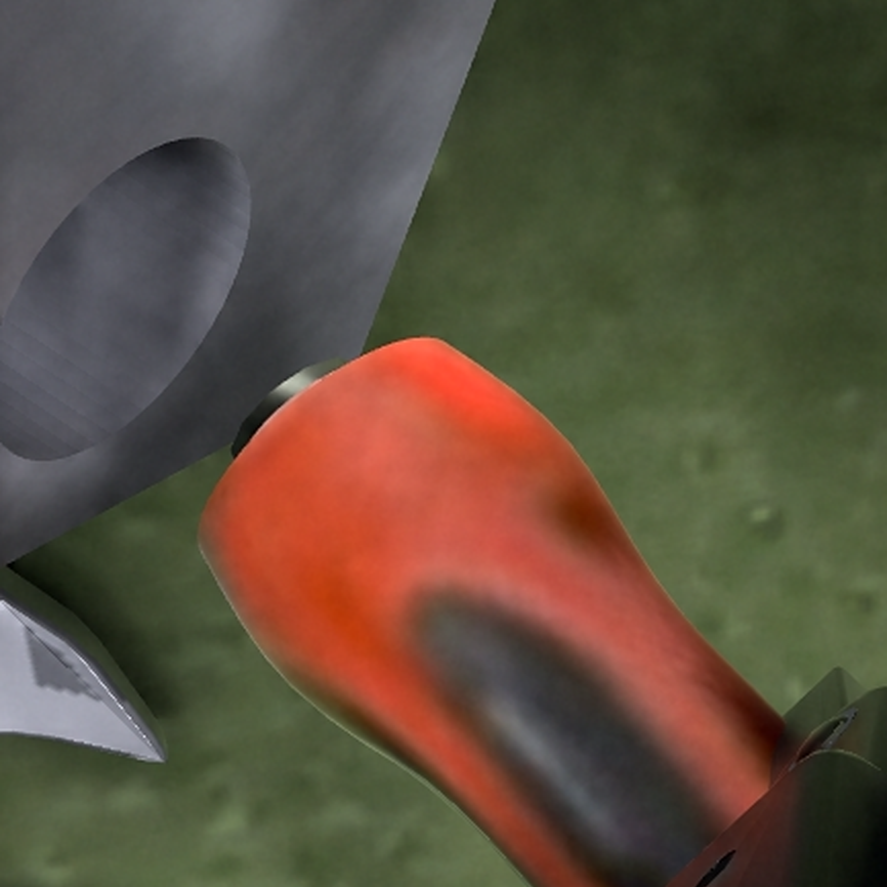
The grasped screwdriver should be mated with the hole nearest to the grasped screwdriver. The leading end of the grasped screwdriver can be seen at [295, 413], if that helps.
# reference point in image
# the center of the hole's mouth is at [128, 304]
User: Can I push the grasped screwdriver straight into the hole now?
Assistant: Not yet. Swing the grasped screwdriver's back end 13.5° up in the image and 3.3° farther from the camera, pivoting on its leading end. Then push it straight in.
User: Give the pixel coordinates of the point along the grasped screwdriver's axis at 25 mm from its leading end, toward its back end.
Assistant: [482, 616]
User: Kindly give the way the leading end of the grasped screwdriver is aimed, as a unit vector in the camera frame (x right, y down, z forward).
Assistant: [-0.68, -0.72, 0.09]
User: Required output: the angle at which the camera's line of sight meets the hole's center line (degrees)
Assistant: 63.6
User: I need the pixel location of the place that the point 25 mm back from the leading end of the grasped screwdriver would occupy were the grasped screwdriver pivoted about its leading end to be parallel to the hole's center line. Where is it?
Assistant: [529, 567]
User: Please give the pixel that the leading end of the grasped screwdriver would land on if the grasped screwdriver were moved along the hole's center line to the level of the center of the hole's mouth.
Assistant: [127, 302]
